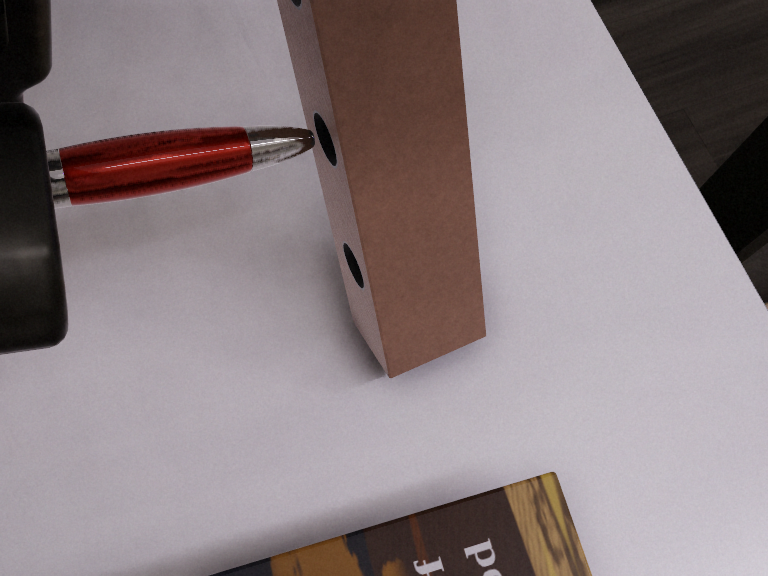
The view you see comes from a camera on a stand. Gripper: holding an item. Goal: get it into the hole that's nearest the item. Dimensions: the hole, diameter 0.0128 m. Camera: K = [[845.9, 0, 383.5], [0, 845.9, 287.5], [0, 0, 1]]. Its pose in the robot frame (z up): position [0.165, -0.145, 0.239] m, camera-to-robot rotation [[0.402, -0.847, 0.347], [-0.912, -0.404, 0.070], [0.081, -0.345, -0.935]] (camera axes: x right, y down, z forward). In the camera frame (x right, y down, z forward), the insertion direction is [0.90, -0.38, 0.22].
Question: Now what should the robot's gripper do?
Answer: Swing the item's rear end 10° down in the image and 4° away from the camera, pivoting on its leading end. Shift the item 1.2 mm down in the image and 2.3 mm away from the camera. Then slide it straight in.
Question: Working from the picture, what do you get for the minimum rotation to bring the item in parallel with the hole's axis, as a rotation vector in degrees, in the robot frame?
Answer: [-5, -6, 7]
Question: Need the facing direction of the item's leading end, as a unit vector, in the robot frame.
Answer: [0.66, -0.74, -0.14]
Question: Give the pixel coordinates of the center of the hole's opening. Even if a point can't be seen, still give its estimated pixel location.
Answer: (325, 139)
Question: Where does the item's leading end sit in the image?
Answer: (312, 138)
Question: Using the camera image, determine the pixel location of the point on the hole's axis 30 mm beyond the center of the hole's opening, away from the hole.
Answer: (200, 185)
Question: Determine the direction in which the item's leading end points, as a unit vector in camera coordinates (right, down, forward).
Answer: [0.93, -0.21, 0.31]
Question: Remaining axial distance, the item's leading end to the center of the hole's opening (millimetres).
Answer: 3.1 mm
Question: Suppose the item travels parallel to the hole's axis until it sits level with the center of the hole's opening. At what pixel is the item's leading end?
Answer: (325, 133)
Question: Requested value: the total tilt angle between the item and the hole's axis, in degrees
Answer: 11°
